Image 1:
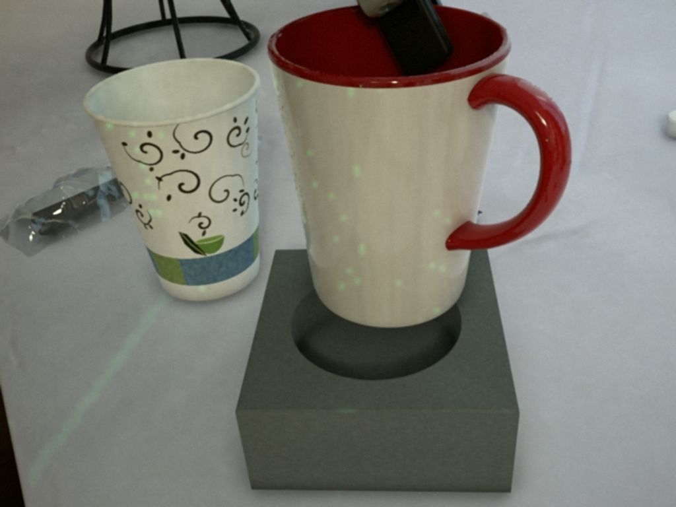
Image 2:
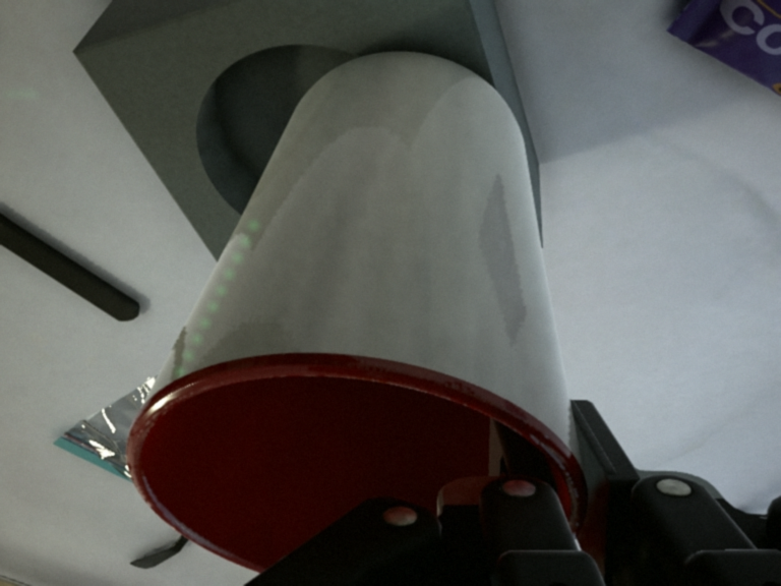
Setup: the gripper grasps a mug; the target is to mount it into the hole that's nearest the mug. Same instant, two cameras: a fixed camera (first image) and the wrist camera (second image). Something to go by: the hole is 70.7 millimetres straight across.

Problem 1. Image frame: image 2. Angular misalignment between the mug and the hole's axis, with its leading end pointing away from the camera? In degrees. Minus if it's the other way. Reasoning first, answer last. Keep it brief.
If it were straight, the mug would be seen about 36° from end-on
It's seen about 37° from end-on
Its back end leans 37 - 36 = 1° further from the camera, so its leading end points nearer to the camera
So: -1

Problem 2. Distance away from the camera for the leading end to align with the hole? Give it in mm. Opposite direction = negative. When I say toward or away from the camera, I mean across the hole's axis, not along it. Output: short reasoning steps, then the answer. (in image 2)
Image 2: leading end at [405, 155], hole at [317, 157]
Image 1: leading end at [388, 280], hole at [375, 319]
Let g be the gap along the axis, d the offset away from image 2's camera, and s the offset to the right in image 2
s ≈ 24.6 mm
In image 2 it looks -8.0 mm out along the axis: 0.61 g + 0.79 d - 0.07 s = -8.0
In image 1 it looks 17.2 mm out along the axis: 0.77 g - 0.36 d + 0.52 s = 17.2
Solving: g = 1.5 mm, d = -9.1 mm
So: 9.1
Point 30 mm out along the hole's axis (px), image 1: [372, 260]
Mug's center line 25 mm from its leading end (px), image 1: [388, 233]
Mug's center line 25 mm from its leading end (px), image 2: [396, 213]
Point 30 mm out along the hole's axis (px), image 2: [297, 224]
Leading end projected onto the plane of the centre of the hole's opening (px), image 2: [406, 152]
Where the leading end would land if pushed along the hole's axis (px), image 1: [388, 282]

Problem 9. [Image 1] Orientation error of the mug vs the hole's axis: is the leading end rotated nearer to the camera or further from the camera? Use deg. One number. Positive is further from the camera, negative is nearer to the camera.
1
